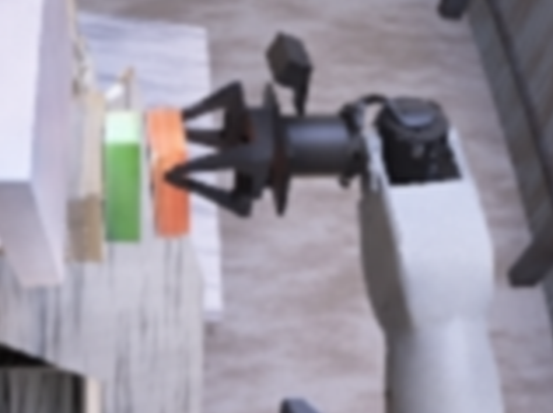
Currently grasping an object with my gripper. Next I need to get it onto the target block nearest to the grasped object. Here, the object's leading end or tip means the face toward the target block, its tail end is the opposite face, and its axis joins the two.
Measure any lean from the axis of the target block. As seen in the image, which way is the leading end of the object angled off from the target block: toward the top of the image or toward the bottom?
bottom
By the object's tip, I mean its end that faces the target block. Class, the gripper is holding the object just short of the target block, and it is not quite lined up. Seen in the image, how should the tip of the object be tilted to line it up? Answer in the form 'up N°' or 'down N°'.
up 6°
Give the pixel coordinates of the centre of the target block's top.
[140, 176]
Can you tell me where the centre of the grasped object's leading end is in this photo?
[150, 175]
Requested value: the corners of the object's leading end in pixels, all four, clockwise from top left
[143, 110], [149, 156], [156, 238], [151, 191]
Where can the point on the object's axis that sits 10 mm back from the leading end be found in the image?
[161, 173]
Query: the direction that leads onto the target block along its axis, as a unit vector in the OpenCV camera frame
[-1.00, 0.00, 0.03]
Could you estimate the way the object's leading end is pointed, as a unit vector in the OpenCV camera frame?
[-0.99, 0.10, 0.03]
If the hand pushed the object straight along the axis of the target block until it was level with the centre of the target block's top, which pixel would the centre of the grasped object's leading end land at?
[140, 175]
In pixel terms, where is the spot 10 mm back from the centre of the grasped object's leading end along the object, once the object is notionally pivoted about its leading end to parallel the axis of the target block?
[161, 175]
